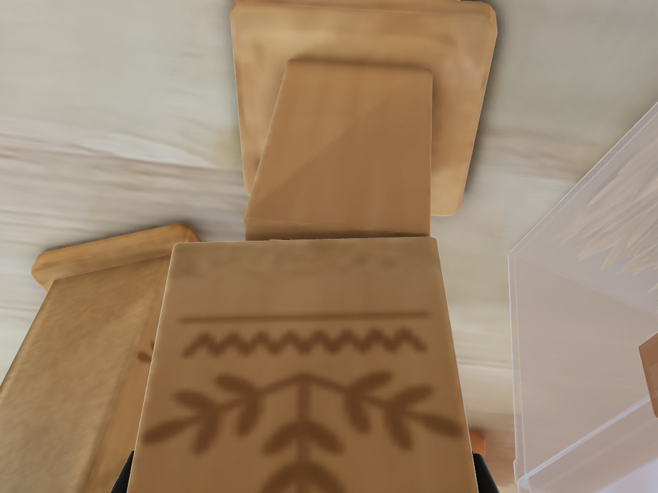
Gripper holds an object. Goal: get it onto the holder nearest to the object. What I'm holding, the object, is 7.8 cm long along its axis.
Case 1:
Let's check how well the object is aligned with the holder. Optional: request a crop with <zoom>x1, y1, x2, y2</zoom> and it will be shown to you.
<zoom>200, 123, 570, 493</zoom>
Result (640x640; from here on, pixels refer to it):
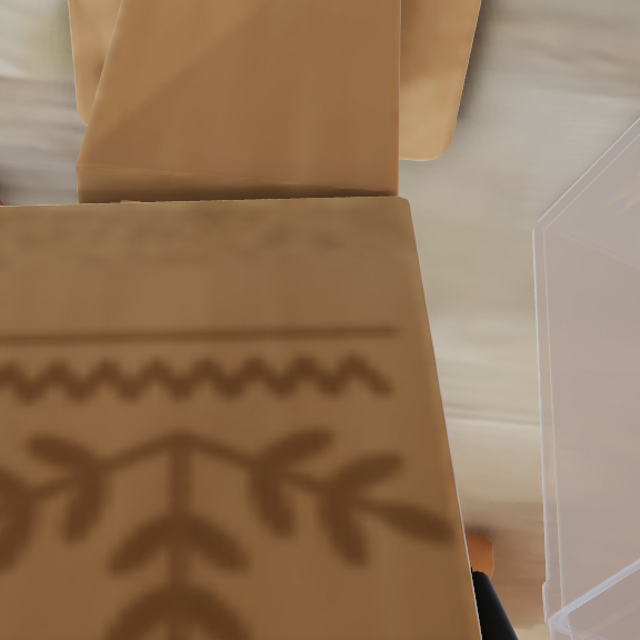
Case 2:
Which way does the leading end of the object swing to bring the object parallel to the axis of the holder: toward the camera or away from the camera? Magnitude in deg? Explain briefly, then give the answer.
Leading end at (192, 340)
20 mm back along its center line: (191, 510)
If it were straight, that would be at (165, 508)
The difference has a component of 0.1 px away from the camera
At about 5.64 px/mm, that's 0.1 / 5.64 = 0.0 mm
Its tail end leans asin(0.0 / 20) = 0° that way
Final answer: 0°
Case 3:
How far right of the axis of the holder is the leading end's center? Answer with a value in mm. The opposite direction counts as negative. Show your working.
Leading end at (192, 340), holder at (230, 286)
Gap along the axis ≈ 4.5 mm
Pushed straight on, it lands at (197, 308)
Its miss has a component of 29.8 px left
Scale that way ≈ 9.47 px/mm
Offset = 29.8 / 9.47 = 3.1 mm
Final answer: -3.1
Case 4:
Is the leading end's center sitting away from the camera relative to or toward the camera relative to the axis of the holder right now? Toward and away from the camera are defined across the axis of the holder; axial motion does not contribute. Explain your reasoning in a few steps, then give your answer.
Leading end at (192, 340), holder at (230, 286)
Gap along the axis ≈ 4.5 mm
Pushed straight on, it lands at (197, 308)
Its miss has a component of 26.5 px away from the camera
Scale that way ≈ 6.15 px/mm
Offset = 26.5 / 6.15 = 4.3 mm
Final answer: away
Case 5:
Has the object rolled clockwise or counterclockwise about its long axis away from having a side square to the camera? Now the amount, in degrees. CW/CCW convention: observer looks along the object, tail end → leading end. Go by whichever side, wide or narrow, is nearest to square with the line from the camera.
counterclockwise, 3°
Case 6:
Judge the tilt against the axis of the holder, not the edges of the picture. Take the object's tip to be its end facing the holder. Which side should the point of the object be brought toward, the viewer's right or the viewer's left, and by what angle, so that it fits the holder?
The viewer's right, 7°
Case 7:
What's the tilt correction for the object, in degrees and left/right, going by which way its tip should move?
7° right
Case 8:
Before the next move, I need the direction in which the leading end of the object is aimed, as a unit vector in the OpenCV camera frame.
[-0.01, -0.72, 0.69]
